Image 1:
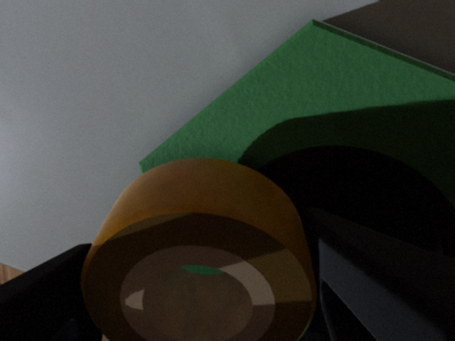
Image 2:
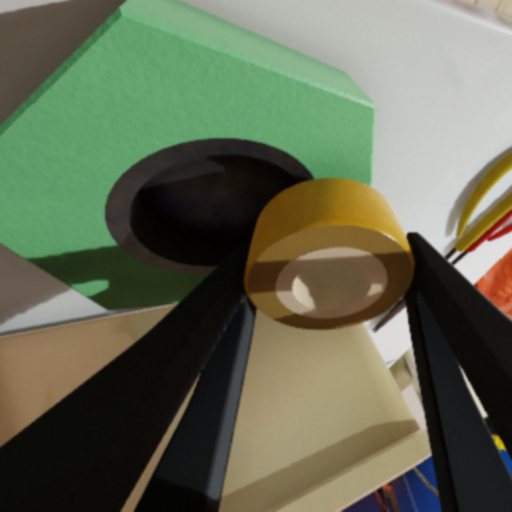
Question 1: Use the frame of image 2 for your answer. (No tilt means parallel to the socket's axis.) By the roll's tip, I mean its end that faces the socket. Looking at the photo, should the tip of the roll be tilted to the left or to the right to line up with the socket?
To the left.
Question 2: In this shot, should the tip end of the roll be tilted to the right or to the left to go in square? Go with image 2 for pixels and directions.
It should be tilted to the left.
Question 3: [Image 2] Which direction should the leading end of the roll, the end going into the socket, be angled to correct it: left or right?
left
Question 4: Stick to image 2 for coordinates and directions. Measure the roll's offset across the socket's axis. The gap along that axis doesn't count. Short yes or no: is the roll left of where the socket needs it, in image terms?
No
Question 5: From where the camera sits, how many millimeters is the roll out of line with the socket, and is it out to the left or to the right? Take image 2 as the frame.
26.8 mm, to the right
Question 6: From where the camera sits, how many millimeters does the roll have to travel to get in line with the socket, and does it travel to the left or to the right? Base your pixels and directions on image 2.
26.8 mm, to the left
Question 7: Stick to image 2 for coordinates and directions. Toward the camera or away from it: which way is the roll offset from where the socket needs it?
Away
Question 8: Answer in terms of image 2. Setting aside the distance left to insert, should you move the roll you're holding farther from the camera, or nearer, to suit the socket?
Nearer
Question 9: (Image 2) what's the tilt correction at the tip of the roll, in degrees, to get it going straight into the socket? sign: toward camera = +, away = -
+10°
